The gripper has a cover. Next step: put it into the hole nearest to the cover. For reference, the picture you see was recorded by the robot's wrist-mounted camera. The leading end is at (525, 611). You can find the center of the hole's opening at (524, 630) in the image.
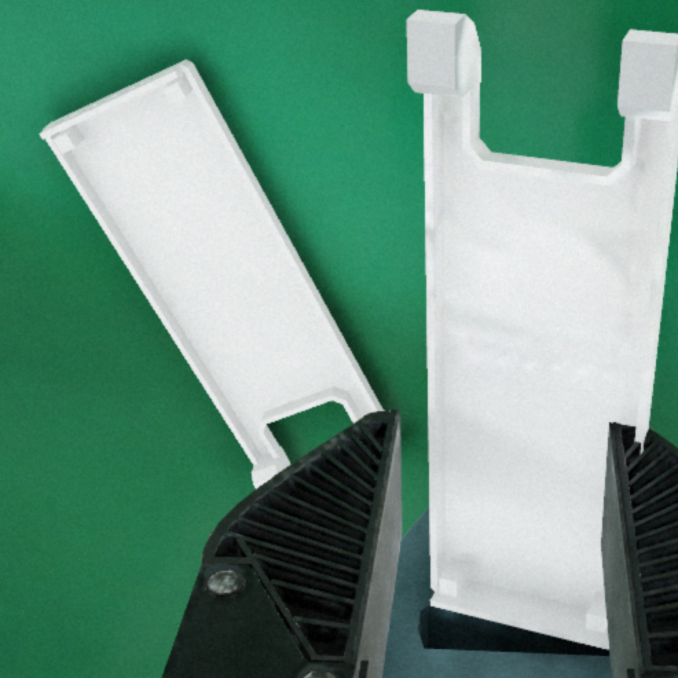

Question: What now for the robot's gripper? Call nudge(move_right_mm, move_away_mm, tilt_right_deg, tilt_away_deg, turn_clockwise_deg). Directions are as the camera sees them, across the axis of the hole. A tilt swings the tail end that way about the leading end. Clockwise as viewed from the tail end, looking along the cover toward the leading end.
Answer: nudge(0.0, -1.7, 0, 0, -17)

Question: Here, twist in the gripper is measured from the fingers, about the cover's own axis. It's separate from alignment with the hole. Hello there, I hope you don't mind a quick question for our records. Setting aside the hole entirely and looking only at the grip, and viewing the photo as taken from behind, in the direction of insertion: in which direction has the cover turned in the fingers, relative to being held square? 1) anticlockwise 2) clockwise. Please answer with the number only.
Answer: 2

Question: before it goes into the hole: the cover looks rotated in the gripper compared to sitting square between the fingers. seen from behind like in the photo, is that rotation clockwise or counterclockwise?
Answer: clockwise

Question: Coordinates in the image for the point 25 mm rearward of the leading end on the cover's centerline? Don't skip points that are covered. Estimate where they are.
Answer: (529, 503)

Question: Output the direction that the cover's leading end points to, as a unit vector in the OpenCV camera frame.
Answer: [-0.01, 0.83, 0.55]

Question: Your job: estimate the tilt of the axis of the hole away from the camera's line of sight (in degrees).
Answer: 48

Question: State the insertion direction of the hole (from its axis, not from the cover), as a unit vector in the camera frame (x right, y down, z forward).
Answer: [-0.01, 0.83, 0.56]

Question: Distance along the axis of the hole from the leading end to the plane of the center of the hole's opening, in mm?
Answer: 3.3 mm

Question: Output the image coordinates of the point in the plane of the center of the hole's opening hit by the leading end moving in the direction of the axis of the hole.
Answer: (524, 624)
